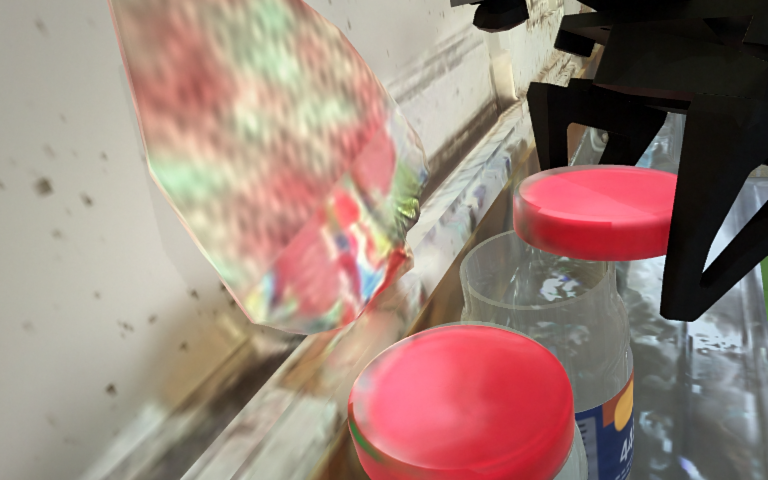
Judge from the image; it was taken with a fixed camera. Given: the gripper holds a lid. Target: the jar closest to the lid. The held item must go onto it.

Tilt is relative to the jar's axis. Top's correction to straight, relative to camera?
7° toward the camera.

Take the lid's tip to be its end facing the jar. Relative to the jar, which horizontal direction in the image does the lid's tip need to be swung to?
Right

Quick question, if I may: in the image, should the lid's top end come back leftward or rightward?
It should come back 5° leftward.
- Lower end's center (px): [599, 224]
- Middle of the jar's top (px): [533, 262]
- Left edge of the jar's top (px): [459, 266]
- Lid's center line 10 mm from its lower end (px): [600, 201]
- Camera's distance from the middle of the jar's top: 22.3 cm
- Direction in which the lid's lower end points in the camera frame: [0.12, 0.92, 0.38]
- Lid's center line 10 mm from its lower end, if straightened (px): [598, 202]
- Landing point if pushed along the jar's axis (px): [600, 251]
